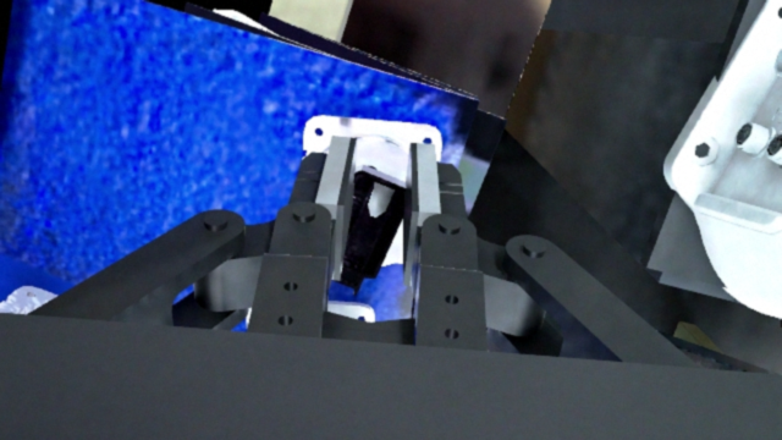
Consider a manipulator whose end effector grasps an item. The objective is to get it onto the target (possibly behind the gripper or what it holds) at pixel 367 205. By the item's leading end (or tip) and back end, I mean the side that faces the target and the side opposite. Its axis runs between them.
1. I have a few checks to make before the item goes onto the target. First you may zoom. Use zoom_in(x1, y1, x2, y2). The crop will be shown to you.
zoom_in(240, 80, 500, 340)
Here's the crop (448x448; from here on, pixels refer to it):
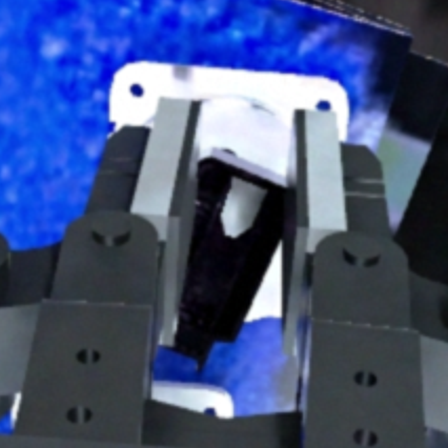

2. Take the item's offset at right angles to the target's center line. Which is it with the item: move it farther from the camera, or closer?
Move it closer to the camera, 3.2 mm.

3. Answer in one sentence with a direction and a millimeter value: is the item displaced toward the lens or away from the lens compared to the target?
It is displaced 3.2 mm away from the lens.
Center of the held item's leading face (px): x=213, y=251
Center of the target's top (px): x=219, y=216
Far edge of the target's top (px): x=203, y=325
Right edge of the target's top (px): x=335, y=232
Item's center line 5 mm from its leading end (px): x=212, y=260
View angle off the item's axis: 17 deg
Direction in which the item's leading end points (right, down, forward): [0.00, -0.29, 0.96]
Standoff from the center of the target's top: 11.3 mm
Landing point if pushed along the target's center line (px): x=216, y=233
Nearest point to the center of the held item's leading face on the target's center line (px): x=217, y=233
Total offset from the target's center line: 3.2 mm
